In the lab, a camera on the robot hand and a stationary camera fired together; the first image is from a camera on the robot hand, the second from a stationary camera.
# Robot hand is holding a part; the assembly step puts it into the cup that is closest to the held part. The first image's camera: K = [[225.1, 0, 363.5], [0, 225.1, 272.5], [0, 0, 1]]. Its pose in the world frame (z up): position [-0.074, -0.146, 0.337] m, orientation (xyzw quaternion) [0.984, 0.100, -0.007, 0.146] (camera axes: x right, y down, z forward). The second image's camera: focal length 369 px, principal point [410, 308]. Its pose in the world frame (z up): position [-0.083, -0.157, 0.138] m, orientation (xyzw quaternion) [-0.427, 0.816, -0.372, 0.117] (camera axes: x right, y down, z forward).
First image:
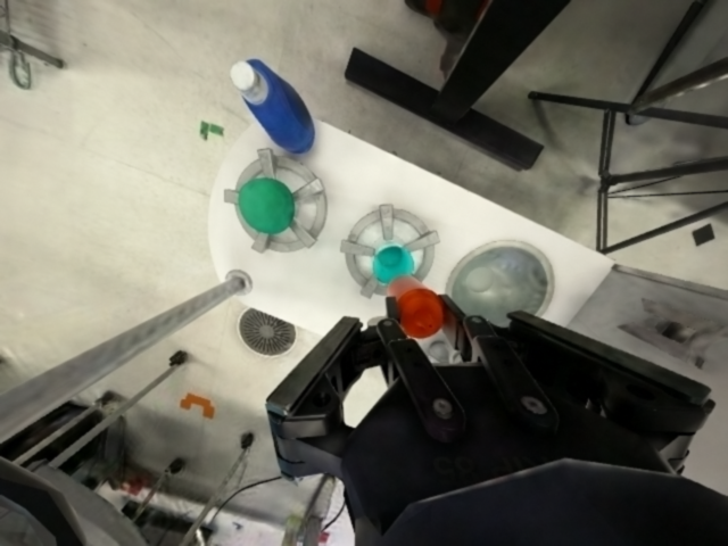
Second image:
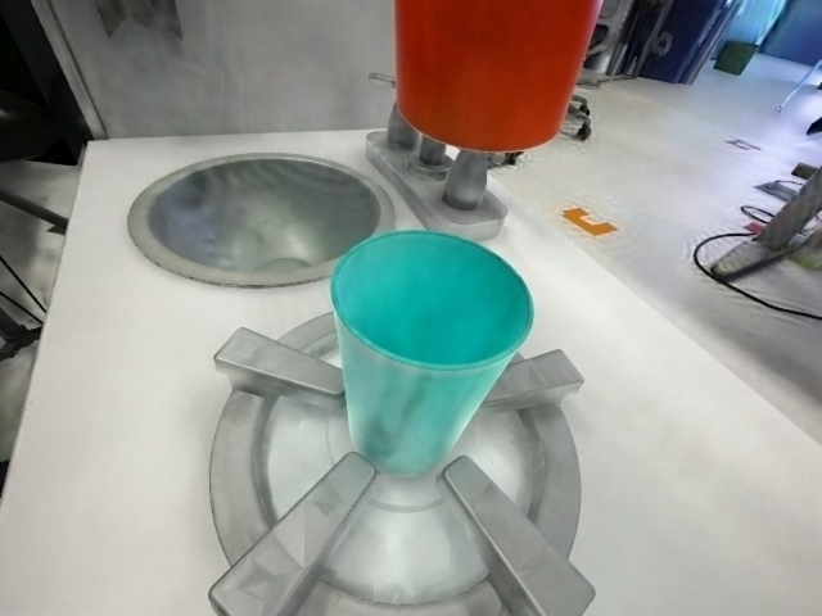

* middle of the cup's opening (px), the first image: [393, 266]
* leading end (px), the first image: [403, 290]
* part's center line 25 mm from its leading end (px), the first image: [406, 297]
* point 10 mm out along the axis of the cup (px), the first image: [394, 268]
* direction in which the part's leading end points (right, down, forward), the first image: [0.07, -0.17, 0.98]
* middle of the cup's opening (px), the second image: [433, 286]
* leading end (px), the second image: [477, 113]
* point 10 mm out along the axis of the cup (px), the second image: [441, 252]
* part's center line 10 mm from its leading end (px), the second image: [488, 60]
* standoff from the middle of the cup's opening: 33.2 mm
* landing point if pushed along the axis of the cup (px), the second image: [447, 242]
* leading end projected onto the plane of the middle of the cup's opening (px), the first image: [400, 280]
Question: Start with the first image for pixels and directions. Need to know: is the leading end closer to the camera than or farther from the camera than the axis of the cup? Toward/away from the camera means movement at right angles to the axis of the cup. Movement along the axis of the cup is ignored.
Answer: farther
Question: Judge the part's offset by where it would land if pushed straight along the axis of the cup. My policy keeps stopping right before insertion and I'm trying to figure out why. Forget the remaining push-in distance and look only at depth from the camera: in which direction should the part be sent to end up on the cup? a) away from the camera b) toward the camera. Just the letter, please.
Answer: b
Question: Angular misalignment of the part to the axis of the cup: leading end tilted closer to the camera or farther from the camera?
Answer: farther
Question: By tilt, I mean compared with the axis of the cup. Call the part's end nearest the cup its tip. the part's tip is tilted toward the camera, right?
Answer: no
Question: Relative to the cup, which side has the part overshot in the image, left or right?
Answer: Right
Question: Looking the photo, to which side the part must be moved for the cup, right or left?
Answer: Left
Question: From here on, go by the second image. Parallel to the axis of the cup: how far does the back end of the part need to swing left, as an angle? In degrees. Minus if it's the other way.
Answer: -2
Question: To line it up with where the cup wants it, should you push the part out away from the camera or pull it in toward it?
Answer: Pull in
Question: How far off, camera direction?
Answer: 19.6 mm too far from the camera.
